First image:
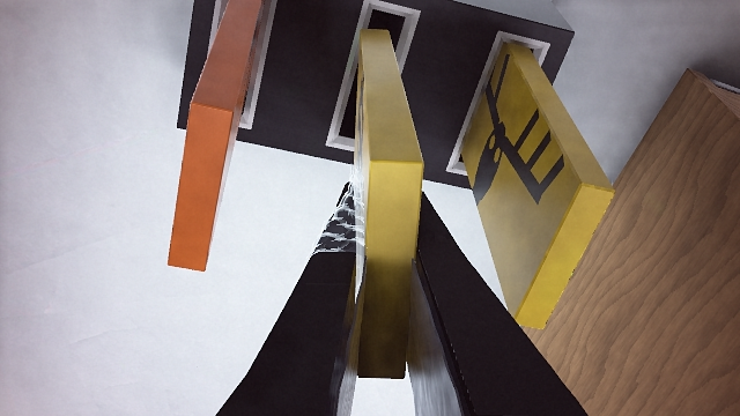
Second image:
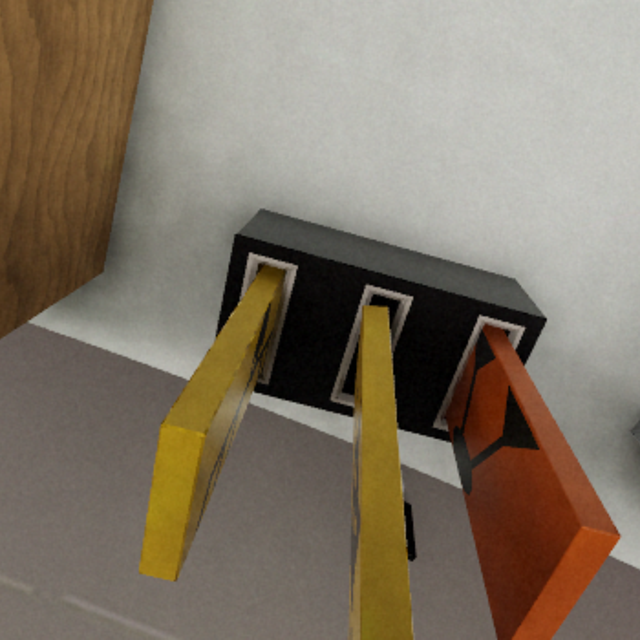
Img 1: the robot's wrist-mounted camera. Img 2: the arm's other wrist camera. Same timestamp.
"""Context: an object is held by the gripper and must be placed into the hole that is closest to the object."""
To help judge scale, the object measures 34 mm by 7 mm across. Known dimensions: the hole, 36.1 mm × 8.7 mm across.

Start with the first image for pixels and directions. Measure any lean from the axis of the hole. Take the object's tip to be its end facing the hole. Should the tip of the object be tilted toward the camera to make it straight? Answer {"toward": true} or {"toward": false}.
{"toward": true}
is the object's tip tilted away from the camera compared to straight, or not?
yes
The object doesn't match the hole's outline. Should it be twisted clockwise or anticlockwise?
clockwise
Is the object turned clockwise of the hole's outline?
No.
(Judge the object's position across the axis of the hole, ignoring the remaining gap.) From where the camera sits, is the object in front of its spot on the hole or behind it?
behind
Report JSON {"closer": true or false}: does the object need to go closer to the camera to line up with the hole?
{"closer": true}
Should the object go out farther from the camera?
No
